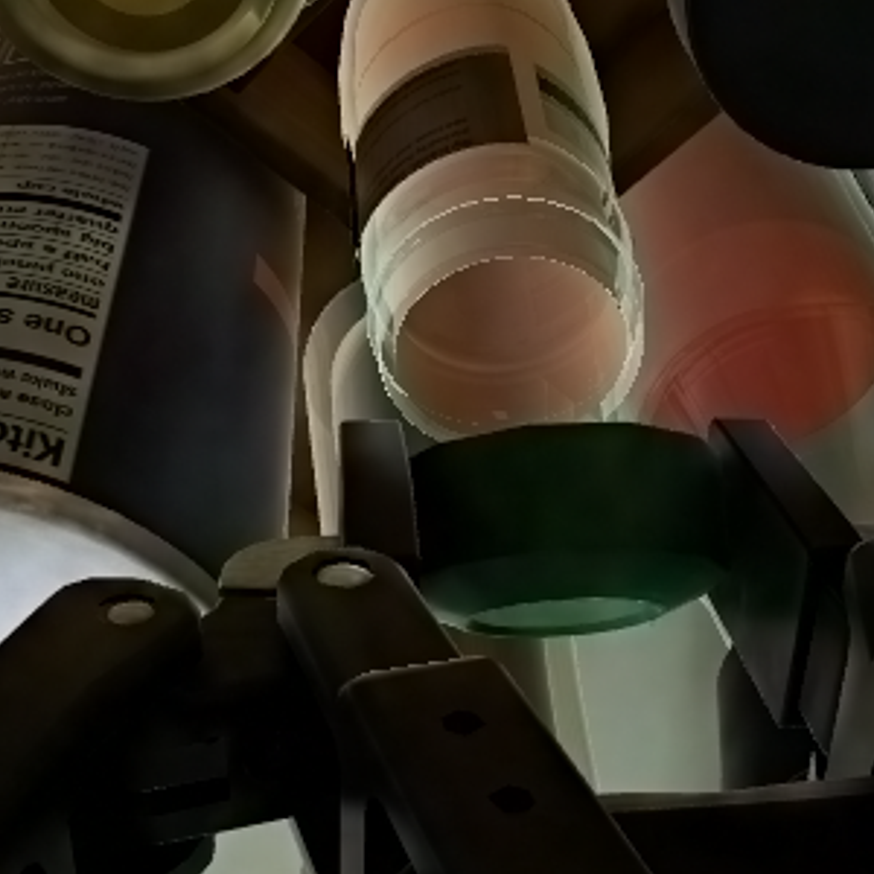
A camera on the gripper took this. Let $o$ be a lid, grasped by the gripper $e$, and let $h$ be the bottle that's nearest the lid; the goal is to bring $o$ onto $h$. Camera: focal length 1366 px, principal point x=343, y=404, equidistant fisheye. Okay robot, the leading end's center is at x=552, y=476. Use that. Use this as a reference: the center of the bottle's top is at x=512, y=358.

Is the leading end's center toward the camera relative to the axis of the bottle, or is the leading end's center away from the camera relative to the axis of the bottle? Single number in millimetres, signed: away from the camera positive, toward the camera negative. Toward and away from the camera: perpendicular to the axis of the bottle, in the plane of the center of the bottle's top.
3
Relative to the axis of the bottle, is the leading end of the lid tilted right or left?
Right
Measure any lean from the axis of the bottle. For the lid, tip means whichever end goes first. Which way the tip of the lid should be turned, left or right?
It should be turned to the left.
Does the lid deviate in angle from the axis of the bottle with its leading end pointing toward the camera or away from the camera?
Toward
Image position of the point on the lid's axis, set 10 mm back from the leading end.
x=558, y=556
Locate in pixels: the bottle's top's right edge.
x=645, y=337
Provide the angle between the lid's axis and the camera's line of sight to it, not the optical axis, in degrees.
73.6
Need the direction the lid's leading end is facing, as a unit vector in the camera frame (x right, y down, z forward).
[-0.03, -0.94, 0.34]
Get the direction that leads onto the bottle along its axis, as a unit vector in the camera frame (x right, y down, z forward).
[0.00, -0.65, 0.76]
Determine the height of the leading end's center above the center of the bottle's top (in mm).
19
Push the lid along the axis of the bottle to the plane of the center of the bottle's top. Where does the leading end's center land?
x=536, y=374
